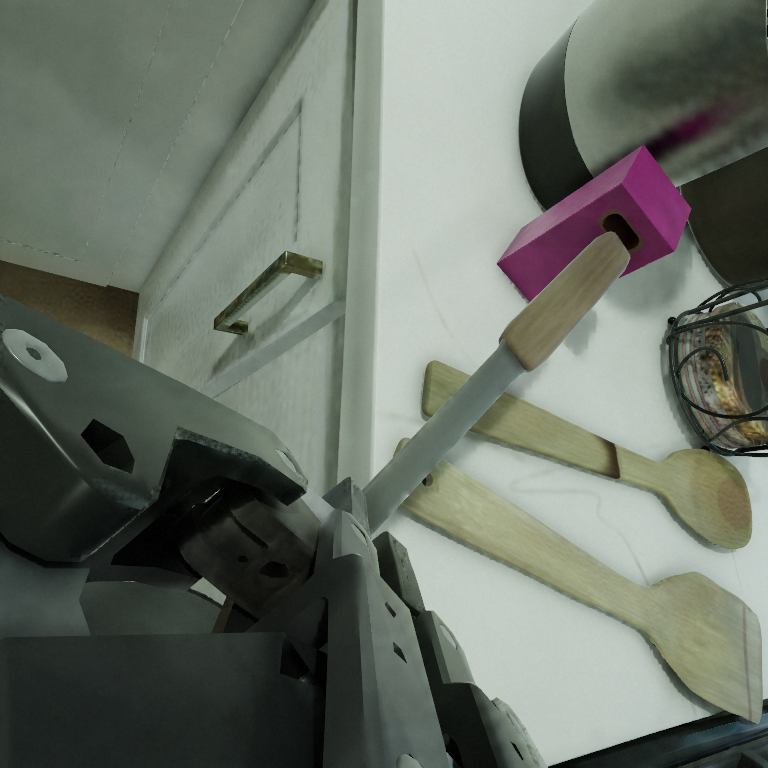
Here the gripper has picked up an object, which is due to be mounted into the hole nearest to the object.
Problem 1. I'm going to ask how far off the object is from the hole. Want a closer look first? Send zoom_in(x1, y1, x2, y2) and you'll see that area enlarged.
zoom_in(530, 170, 700, 340)
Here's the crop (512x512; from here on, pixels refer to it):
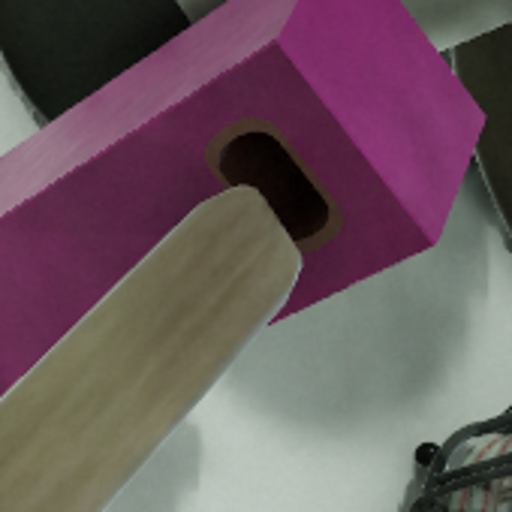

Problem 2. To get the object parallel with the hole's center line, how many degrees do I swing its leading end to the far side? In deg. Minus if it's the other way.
-3.6

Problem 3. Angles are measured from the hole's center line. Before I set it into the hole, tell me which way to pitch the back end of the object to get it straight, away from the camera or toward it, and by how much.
Away from the camera by 3.6°

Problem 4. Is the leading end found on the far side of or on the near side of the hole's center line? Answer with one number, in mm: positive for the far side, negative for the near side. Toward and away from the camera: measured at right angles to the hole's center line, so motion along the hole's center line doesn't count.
-2.7

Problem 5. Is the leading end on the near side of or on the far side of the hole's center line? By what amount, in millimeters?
Near side, 2.7 mm

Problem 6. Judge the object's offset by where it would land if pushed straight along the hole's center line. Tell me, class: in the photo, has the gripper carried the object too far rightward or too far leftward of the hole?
It has carried it too far rightward.

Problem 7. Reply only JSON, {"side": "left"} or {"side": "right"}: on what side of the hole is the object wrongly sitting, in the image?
{"side": "right"}

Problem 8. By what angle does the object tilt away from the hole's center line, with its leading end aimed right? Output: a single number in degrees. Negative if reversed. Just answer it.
+9.3

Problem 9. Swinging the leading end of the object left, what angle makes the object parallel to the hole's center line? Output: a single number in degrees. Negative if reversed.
+9.3

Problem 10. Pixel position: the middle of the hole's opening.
(273, 187)

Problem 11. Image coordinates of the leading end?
(263, 229)

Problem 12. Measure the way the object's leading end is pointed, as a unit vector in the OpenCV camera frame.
[0.63, -0.55, 0.55]

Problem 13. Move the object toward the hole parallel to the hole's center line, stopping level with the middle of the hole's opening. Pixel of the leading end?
(290, 177)

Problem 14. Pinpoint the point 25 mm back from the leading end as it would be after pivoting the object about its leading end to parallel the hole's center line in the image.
(217, 322)
